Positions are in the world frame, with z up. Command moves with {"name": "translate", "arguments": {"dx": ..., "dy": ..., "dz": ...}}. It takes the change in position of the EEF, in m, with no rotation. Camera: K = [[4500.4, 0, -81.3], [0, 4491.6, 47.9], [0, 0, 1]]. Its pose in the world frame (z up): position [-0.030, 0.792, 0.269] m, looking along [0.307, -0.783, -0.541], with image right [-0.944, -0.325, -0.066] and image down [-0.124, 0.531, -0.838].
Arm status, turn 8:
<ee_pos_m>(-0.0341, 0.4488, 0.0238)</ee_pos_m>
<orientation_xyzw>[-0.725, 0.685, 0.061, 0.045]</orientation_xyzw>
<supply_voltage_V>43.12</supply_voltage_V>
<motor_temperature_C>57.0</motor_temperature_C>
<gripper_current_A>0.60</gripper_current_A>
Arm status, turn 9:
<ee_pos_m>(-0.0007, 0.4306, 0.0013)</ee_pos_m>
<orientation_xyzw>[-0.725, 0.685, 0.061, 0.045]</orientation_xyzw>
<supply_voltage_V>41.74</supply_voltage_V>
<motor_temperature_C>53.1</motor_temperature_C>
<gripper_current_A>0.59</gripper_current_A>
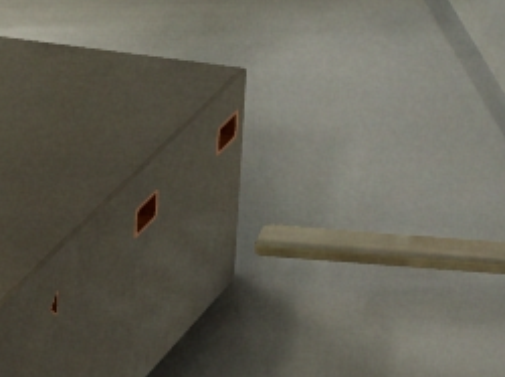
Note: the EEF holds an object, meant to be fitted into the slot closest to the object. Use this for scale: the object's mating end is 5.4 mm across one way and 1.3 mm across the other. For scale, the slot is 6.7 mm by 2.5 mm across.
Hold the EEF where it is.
{"name": "translate", "arguments": {"dx": 0.0000, "dy": 0.0000, "dz": 0.0000}}
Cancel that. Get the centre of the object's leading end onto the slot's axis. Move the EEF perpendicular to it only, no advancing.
{"name": "translate", "arguments": {"dx": 0.0000, "dy": 0.0071, "dz": 0.0065}}
